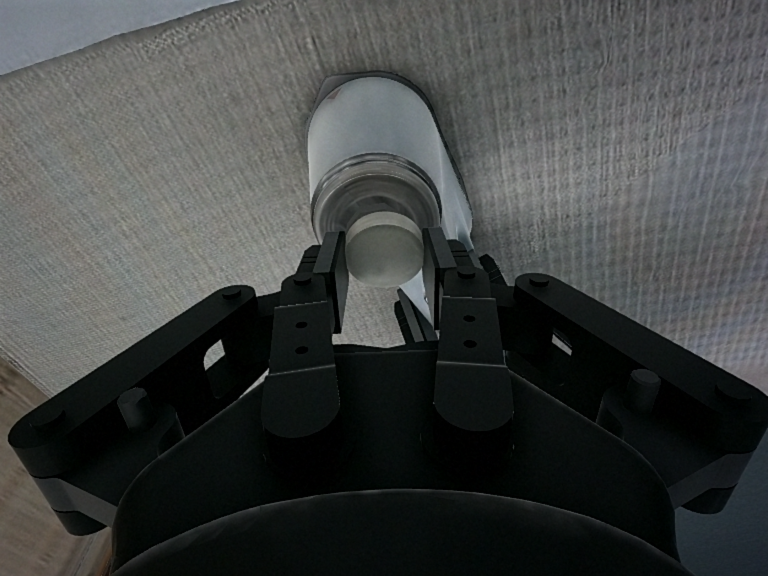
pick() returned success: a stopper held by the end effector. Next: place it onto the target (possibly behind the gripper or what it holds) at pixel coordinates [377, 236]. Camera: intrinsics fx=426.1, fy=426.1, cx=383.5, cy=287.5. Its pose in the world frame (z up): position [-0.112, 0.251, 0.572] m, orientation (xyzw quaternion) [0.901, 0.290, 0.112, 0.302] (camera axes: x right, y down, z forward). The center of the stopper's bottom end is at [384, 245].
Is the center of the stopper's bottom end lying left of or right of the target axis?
right
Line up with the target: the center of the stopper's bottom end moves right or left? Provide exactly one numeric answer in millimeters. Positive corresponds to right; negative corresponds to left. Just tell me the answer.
-2.7
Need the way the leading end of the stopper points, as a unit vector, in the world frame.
[-0.04, 0.06, -1.00]
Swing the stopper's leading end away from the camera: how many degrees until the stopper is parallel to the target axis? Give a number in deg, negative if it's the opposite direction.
4
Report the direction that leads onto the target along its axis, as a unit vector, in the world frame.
[0.00, 0.00, -1.00]
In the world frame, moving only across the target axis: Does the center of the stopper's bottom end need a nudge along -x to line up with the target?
yes
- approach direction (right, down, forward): [-0.03, -0.61, 0.79]
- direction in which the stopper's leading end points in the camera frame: [-0.03, -0.67, 0.74]
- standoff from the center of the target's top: 7.2 mm
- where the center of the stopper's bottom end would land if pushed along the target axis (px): [383, 235]
